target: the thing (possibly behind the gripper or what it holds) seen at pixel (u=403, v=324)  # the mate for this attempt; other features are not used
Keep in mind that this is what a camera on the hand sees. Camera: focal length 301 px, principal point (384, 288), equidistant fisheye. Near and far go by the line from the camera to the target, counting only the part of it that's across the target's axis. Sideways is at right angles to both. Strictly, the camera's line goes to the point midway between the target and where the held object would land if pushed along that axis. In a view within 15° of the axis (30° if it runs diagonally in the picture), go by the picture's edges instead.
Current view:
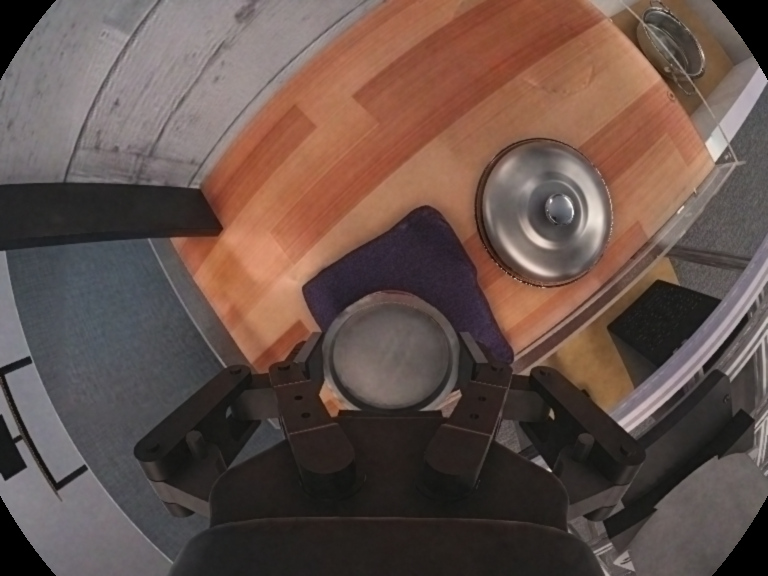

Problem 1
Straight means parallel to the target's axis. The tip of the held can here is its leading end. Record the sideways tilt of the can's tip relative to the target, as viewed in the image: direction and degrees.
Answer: Left, 8°
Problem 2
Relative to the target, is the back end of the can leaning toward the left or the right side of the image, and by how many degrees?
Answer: Toward the right side, 8 degrees
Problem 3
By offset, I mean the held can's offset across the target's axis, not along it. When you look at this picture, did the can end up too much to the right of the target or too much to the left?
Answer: left
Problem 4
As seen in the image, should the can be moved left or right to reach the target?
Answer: Right
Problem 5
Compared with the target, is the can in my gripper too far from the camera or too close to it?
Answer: It's too far from the camera.
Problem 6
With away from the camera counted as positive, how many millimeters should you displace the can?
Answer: -9.6 mm
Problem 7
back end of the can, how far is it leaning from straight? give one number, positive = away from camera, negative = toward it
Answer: -7°
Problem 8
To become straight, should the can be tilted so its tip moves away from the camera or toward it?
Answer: It should be tilted so its tip moves toward the camera.
